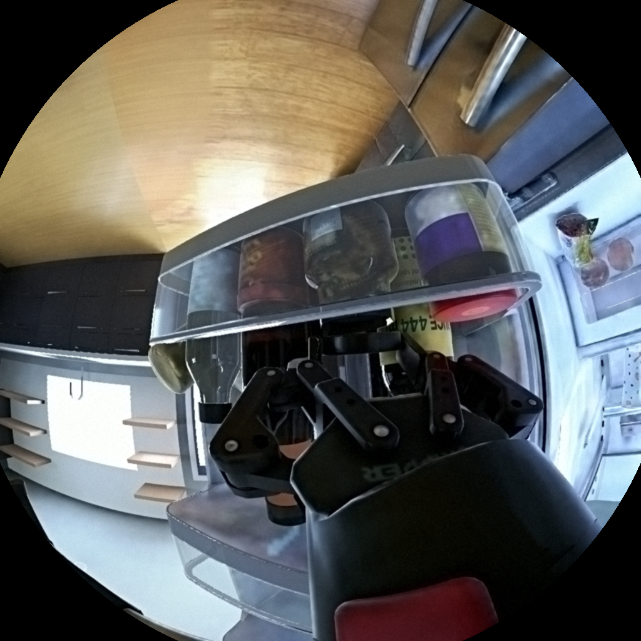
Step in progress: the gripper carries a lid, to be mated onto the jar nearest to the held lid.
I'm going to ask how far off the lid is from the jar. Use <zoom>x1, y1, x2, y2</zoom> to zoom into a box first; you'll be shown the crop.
<zoom>300, 260, 440, 400</zoom>
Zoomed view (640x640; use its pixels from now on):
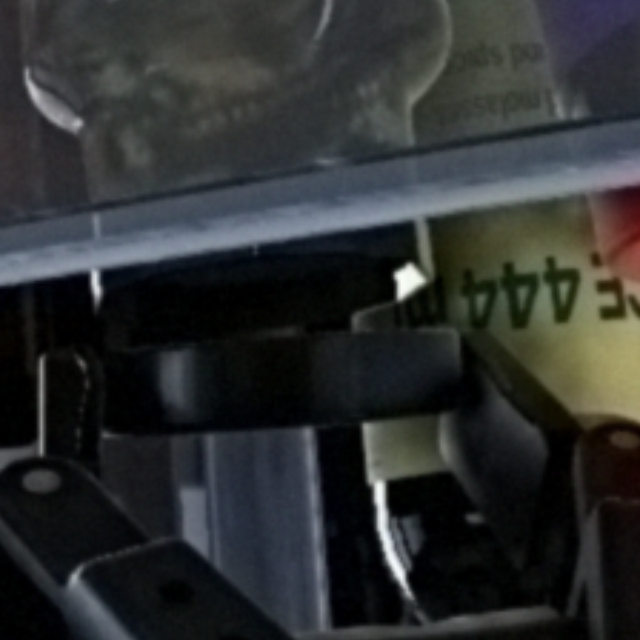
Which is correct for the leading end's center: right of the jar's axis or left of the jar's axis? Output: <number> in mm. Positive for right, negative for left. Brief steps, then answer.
Leading end at (267, 346), jar at (264, 299)
Gap along the axis ≈ 6.8 mm
Pushed straight on, it lands at (263, 302)
Its miss has a component of 0.5 px left
Scale that way ≈ 6.48 px/mm
Offset = 0.5 / 6.48 = 0.1 mm
=> -0.1
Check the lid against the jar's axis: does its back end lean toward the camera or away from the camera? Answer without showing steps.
away
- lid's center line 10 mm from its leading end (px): (271, 411)
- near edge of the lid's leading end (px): (266, 337)
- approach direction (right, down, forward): [-0.05, -0.97, 0.24]
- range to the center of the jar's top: 16.9 cm
